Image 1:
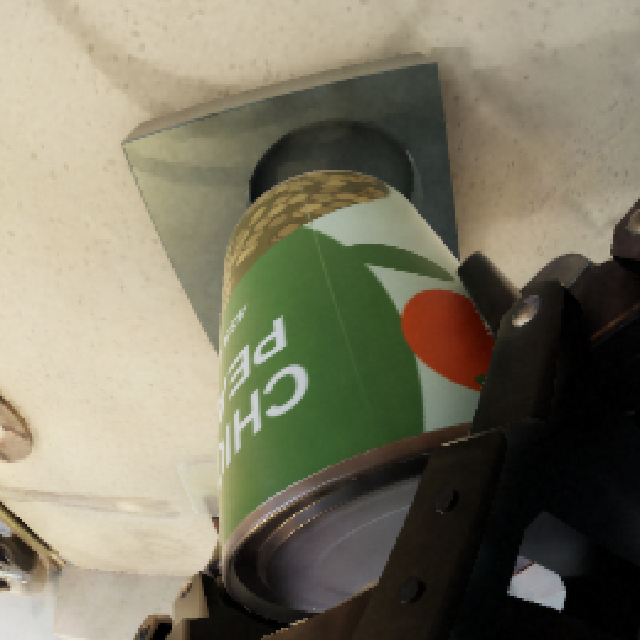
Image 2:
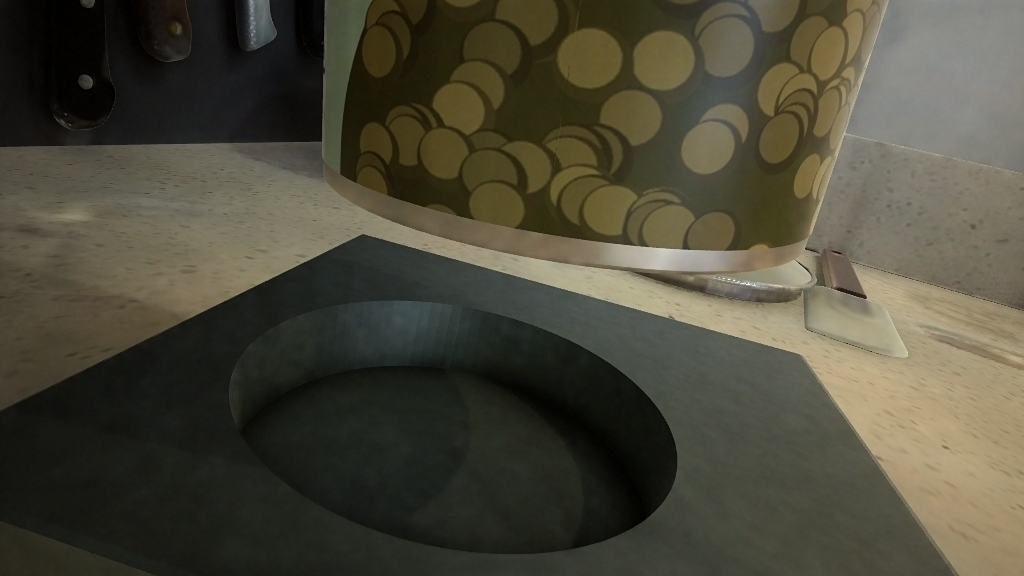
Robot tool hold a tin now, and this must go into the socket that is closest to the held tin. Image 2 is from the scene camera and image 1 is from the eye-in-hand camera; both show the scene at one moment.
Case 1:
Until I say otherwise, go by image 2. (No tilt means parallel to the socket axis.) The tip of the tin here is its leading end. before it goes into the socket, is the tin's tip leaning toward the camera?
no
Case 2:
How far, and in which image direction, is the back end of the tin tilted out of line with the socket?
5° to the left
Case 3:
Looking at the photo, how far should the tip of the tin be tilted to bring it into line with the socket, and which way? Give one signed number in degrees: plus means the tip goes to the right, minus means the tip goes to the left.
-5°
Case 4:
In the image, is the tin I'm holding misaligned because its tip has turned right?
Yes
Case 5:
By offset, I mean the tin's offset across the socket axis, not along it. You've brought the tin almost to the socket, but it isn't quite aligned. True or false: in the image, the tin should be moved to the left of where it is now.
True
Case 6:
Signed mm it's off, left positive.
-8.0 mm
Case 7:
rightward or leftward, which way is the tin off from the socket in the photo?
rightward
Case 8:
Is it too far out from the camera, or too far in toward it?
Too far out from the camera, 4.6 mm.
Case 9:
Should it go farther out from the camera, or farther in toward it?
Farther in toward the camera, 4.6 mm.
